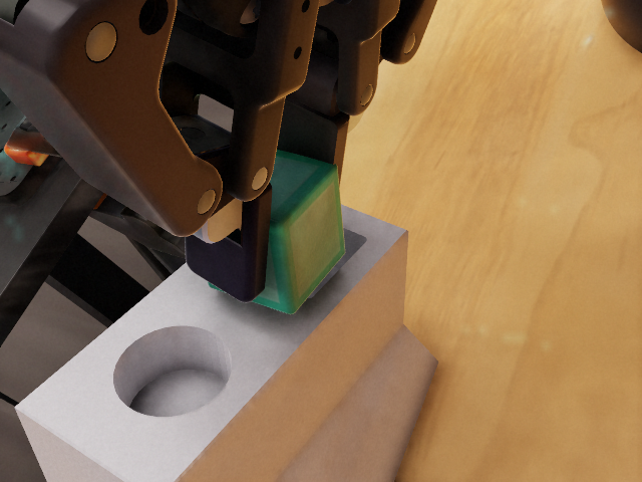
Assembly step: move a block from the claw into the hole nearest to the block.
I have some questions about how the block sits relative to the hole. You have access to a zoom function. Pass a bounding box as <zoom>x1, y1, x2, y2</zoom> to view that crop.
<zoom>130, 120, 460, 450</zoom>
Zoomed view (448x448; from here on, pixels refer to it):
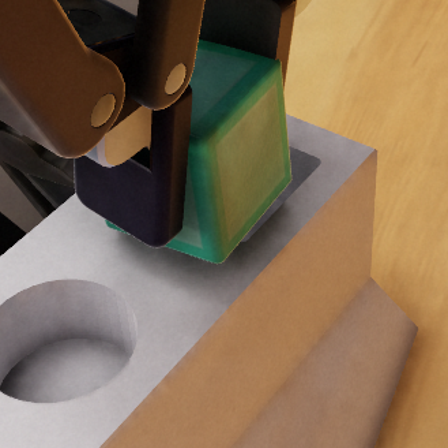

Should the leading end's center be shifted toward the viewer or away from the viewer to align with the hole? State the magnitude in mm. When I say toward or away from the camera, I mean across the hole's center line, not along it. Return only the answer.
away, 11.8 mm

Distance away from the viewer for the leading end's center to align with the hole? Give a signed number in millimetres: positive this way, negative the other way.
+11.8

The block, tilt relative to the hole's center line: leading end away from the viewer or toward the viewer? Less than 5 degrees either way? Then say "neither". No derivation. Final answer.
neither

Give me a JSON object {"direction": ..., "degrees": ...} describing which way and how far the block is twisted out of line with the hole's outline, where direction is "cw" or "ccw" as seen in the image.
{"direction": "ccw", "degrees": 4}

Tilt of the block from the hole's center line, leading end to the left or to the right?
right

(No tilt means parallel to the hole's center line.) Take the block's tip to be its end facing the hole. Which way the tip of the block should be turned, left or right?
It should be turned to the left.

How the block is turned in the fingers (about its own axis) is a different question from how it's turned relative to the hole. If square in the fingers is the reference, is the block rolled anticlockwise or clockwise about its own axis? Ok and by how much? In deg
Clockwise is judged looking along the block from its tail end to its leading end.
anticlockwise, 5 degrees
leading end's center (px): (200, 203)
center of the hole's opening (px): (227, 175)
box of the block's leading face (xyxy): [103, 147, 295, 268]
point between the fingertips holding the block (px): (177, 171)
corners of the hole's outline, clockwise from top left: (129, 191), (214, 115), (324, 160), (243, 244)
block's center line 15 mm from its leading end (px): (190, 143)
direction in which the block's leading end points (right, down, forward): [0.09, 0.79, 0.60]
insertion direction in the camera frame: [0.03, 0.76, 0.65]
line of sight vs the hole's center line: 49 degrees
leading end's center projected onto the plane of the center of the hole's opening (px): (201, 216)
